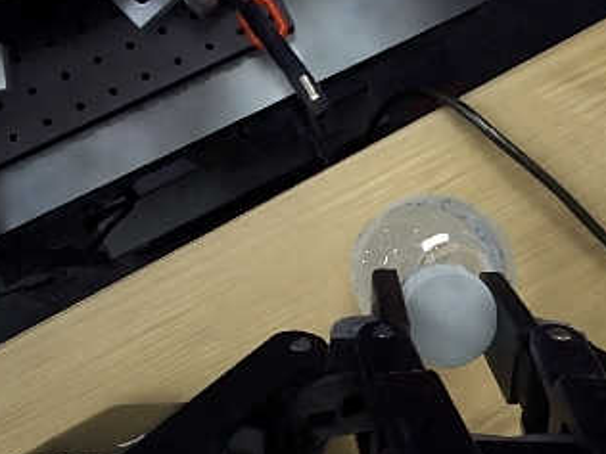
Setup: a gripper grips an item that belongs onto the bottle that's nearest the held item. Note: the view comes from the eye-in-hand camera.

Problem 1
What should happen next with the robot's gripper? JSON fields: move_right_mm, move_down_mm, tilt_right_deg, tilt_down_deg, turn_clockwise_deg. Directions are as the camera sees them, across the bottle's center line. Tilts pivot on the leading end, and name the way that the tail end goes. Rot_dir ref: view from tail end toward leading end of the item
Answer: {"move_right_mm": 7.5, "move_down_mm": -7.8, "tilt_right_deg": 0, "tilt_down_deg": -4, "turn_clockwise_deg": 0}

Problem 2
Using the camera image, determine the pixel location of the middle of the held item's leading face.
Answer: (440, 310)

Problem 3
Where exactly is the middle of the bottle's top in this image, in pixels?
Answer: (459, 281)

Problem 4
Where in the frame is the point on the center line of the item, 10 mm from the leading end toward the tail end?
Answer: (447, 317)

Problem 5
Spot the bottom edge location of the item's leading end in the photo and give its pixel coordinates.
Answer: (440, 359)

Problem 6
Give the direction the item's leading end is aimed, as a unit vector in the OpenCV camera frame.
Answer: [-0.04, 0.00, 1.00]

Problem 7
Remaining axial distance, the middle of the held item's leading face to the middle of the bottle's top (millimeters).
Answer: Unclear from nearly end-on: about 0 to 12 mm. A side view would help.

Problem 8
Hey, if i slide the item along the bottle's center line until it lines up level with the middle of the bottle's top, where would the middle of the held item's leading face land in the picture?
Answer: (435, 307)

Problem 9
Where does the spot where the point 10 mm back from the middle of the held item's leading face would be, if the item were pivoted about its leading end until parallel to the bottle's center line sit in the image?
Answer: (447, 314)

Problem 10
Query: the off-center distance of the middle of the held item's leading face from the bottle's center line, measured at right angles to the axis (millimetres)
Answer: 10.9 mm
